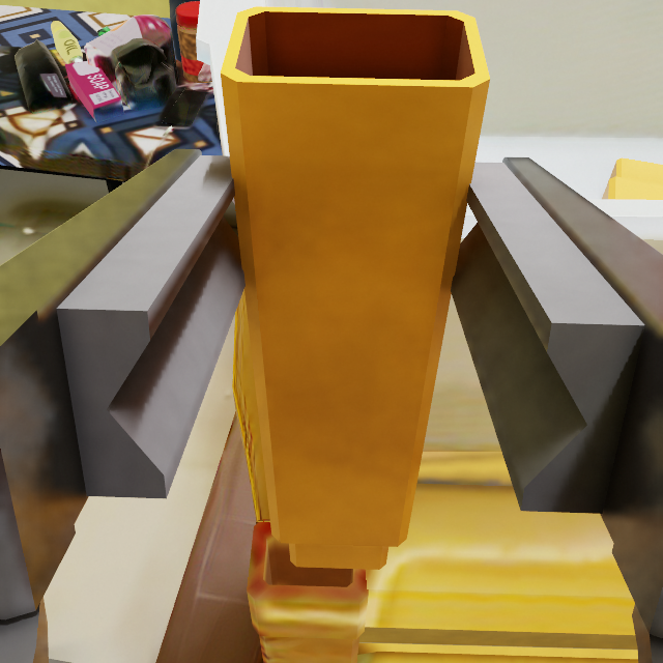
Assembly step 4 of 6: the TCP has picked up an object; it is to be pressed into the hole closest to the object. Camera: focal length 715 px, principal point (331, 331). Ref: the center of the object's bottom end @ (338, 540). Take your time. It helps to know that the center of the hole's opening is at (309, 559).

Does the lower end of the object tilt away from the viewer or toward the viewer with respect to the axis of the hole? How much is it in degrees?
Away, 1.0 deg
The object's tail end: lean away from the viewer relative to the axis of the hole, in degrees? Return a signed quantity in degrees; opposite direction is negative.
-1.0
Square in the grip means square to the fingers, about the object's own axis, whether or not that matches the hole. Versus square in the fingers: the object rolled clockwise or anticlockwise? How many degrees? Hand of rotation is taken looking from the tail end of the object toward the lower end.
Anticlockwise, 0.2 deg
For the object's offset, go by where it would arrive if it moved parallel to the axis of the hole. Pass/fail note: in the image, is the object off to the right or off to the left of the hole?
Off to the right
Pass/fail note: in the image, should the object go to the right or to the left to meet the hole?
To the left
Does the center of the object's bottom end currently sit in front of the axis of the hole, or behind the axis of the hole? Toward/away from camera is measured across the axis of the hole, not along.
In front
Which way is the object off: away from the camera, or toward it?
toward
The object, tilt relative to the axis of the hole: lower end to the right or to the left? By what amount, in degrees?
Right, 0.3 deg
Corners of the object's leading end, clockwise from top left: (293, 513), (385, 516), (386, 569), (289, 566)
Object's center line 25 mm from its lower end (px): (340, 494)
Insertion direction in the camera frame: [-0.01, 0.69, 0.72]
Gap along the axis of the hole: 23 mm
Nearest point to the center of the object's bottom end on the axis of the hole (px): (308, 521)
